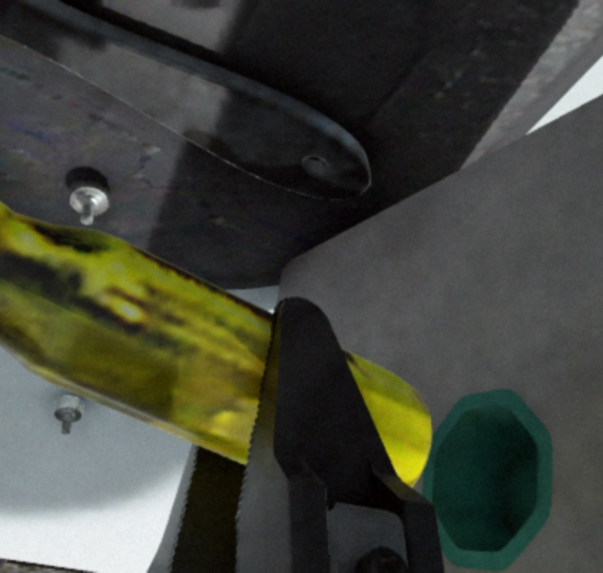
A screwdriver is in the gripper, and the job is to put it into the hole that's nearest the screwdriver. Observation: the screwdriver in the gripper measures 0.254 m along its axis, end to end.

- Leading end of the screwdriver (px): (403, 456)
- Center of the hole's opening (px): (481, 476)
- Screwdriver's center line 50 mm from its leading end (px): (131, 328)
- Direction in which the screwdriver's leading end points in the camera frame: [0.86, 0.44, 0.26]
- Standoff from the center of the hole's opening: 20.5 mm
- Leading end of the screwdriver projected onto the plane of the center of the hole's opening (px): (494, 480)
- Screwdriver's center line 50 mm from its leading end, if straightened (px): (120, 380)
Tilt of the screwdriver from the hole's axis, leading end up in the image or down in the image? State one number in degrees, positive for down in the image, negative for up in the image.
9
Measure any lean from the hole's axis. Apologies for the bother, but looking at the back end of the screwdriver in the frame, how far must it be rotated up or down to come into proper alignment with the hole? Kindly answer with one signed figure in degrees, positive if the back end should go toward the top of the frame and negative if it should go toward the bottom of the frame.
-9°
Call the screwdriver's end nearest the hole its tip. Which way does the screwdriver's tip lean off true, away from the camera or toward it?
Toward
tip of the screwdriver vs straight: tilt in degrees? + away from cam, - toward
-7°
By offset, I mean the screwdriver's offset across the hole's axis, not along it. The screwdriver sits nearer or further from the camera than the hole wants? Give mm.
Nearer, 3.5 mm.
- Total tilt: 11°
